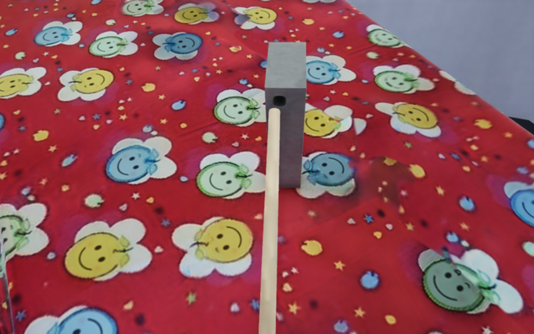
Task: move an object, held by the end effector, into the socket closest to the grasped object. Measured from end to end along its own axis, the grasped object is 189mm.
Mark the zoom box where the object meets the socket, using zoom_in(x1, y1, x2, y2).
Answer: zoom_in(220, 50, 320, 150)
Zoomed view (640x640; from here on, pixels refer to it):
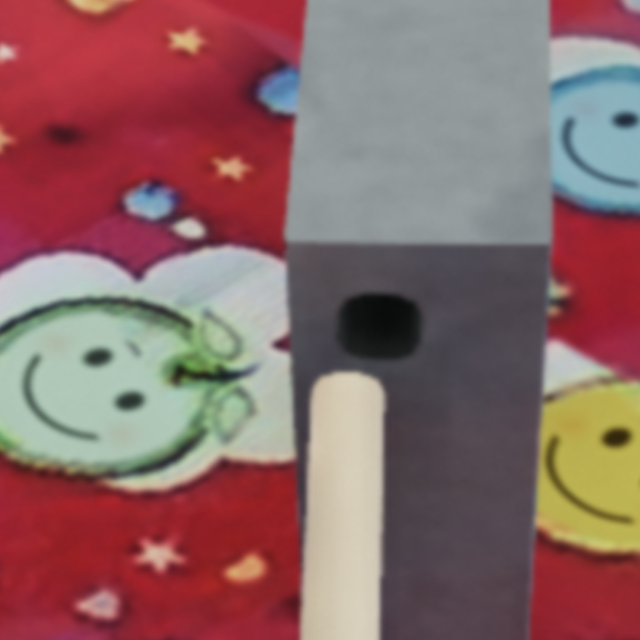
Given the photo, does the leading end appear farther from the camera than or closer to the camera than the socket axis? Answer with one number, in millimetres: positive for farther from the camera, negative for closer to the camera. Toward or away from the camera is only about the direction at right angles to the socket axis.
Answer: -2.9
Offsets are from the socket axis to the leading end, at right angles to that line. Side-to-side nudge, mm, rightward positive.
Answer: 1.8 mm
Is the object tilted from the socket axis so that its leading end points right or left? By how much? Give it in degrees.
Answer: Left, 1.3 deg
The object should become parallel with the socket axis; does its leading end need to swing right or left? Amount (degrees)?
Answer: Right, 1.3 deg
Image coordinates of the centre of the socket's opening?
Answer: [379, 327]
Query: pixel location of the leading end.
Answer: [347, 394]
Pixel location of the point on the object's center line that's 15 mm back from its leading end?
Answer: [342, 560]
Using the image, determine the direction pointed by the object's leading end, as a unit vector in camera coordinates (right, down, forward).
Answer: [0.04, -0.77, 0.64]
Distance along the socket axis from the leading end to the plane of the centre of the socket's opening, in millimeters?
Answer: 10.1 mm
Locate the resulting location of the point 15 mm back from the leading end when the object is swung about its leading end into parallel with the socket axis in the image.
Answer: [336, 563]
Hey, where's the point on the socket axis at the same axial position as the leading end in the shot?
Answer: [373, 429]
